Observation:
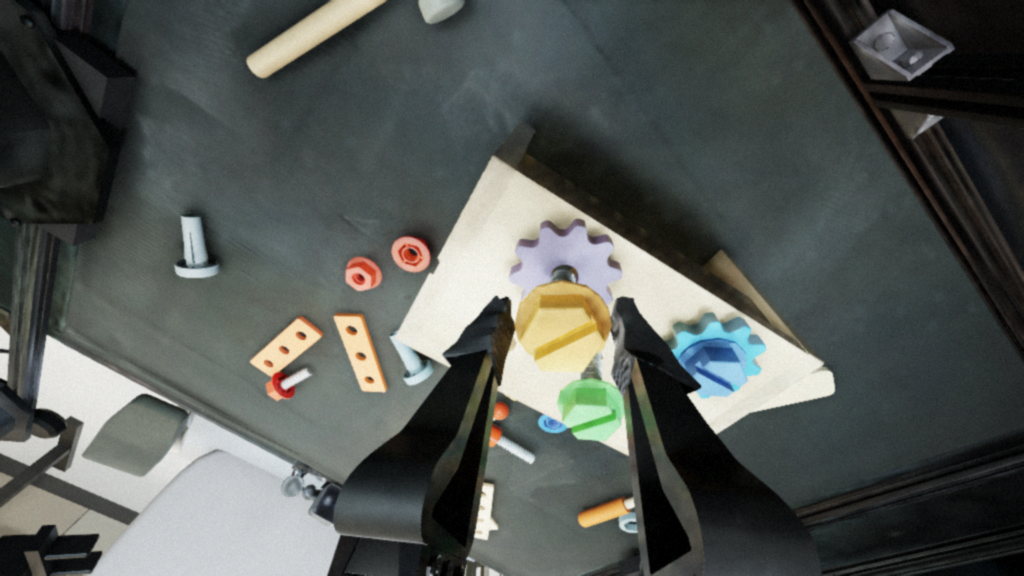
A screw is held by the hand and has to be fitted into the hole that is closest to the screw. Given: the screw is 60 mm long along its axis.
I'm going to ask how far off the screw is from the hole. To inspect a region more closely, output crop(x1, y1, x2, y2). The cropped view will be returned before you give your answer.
crop(500, 240, 630, 370)
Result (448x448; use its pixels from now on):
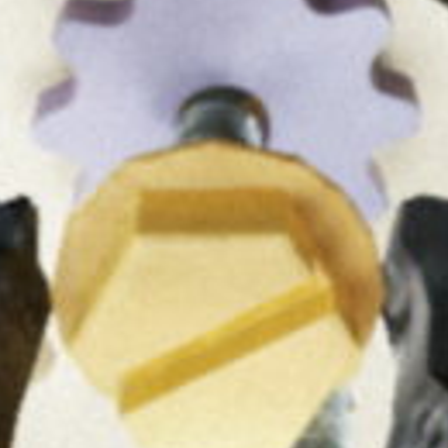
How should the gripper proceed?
Swing the screw's rear end 9.8 degrees to the far side, pivoting on its leading end. Then guide it straight in.
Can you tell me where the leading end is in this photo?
(220, 136)
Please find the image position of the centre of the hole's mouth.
(222, 128)
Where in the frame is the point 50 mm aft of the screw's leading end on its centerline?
(217, 307)
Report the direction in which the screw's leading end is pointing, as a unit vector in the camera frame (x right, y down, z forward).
[0.14, -0.37, 0.92]
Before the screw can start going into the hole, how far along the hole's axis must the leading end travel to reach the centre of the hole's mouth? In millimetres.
2.3 mm
